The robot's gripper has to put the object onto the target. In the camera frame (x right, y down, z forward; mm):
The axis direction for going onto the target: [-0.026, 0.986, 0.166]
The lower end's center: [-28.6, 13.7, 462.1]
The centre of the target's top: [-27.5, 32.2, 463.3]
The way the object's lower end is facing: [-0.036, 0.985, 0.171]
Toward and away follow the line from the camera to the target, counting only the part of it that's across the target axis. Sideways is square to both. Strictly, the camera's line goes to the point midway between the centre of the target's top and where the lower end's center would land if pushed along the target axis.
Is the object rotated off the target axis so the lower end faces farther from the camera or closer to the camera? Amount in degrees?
0°
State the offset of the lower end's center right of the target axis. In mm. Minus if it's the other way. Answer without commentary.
-1.5
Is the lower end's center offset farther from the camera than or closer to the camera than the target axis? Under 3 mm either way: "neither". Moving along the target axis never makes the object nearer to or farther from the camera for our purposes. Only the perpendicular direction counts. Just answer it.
neither
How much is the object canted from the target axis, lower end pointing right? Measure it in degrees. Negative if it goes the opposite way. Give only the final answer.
-1
